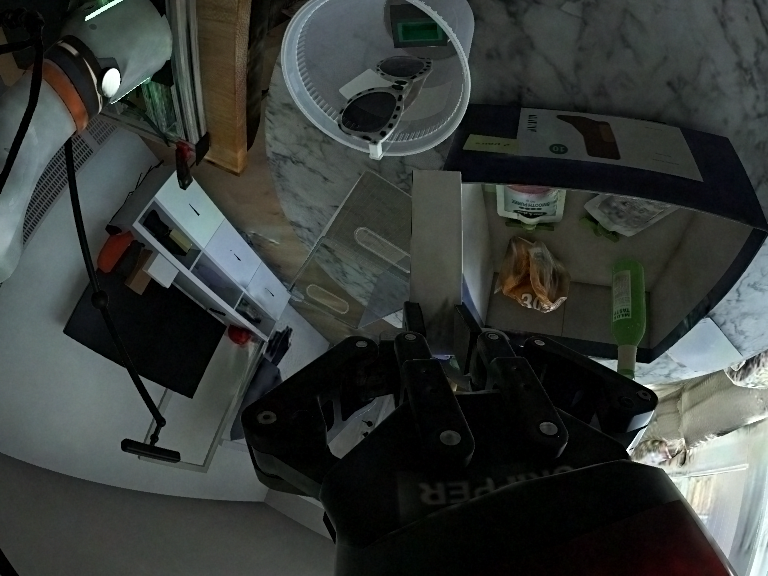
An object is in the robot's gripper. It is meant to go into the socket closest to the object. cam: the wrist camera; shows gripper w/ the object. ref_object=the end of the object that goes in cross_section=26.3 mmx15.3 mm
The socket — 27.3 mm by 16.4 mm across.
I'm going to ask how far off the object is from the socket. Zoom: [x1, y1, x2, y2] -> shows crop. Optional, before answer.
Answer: [180, 0, 600, 420]
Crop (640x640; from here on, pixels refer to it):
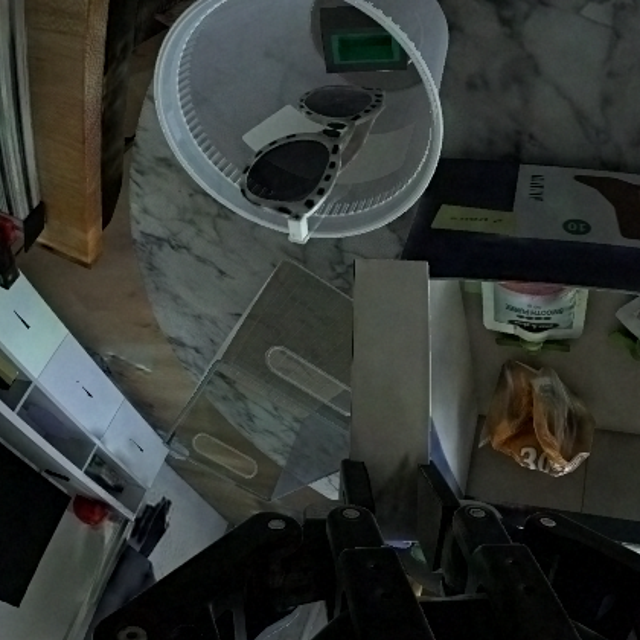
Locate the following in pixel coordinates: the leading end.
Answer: (389, 267)
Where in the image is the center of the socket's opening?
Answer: (366, 48)
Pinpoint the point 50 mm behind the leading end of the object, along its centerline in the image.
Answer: (389, 403)
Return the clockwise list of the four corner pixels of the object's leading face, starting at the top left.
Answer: (353, 257), (428, 260), (422, 277), (353, 274)
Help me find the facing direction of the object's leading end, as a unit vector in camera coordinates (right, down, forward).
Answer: [0.03, -1.00, 0.08]
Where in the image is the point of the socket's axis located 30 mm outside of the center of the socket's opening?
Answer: (371, 85)
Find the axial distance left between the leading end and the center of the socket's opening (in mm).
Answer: 129.5 mm
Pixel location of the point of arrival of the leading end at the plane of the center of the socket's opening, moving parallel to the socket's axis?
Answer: (366, 47)
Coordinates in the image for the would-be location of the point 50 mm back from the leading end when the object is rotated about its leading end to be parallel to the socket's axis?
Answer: (398, 401)
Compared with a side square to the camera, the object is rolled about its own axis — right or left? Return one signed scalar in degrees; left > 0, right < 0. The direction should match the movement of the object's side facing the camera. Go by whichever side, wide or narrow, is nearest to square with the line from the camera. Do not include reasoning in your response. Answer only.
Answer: -5
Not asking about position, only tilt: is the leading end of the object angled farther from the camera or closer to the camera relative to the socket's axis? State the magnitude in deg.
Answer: closer, 3°
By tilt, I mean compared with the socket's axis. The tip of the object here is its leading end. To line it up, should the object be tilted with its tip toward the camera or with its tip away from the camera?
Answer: Tilt it 3° with its tip away from the camera.
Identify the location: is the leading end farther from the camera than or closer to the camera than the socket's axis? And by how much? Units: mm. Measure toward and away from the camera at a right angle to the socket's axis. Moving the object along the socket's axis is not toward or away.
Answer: closer, 0.6 mm
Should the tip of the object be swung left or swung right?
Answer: It should be swung left.
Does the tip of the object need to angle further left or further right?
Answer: Further left
